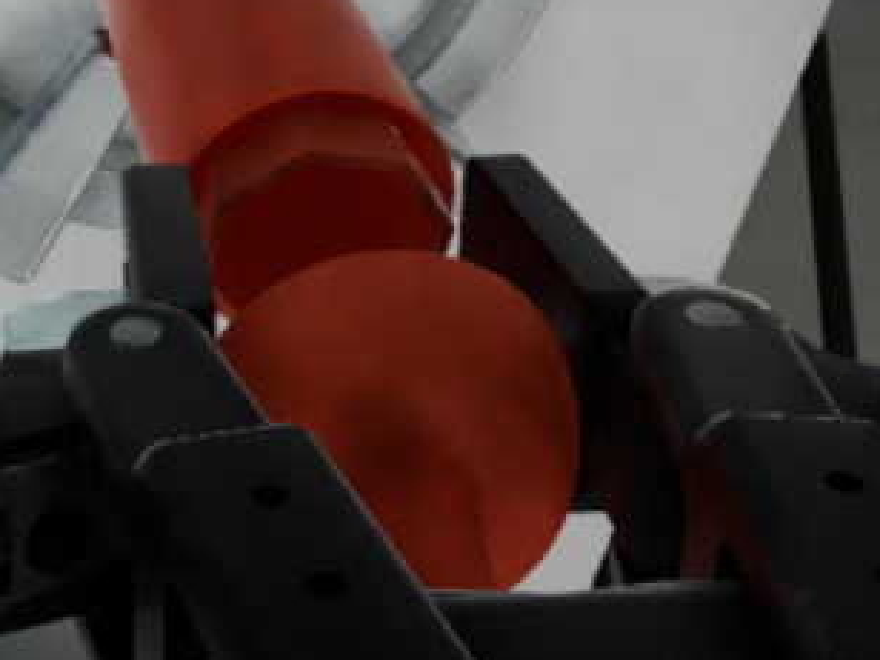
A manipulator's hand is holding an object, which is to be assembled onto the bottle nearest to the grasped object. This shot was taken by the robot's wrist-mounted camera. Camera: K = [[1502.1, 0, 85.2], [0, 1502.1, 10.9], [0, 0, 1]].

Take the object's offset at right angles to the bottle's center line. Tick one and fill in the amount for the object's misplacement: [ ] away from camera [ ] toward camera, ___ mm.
Toward camera, 6.3 mm
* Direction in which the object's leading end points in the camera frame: [-0.03, -0.38, 0.92]
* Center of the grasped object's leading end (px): [377, 412]
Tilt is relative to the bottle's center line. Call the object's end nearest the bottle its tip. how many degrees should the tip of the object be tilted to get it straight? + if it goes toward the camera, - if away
+7.6°
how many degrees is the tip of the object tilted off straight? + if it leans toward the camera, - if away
-7.6°
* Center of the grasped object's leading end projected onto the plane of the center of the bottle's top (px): [312, 214]
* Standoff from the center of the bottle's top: 30.1 mm
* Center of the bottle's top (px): [326, 256]
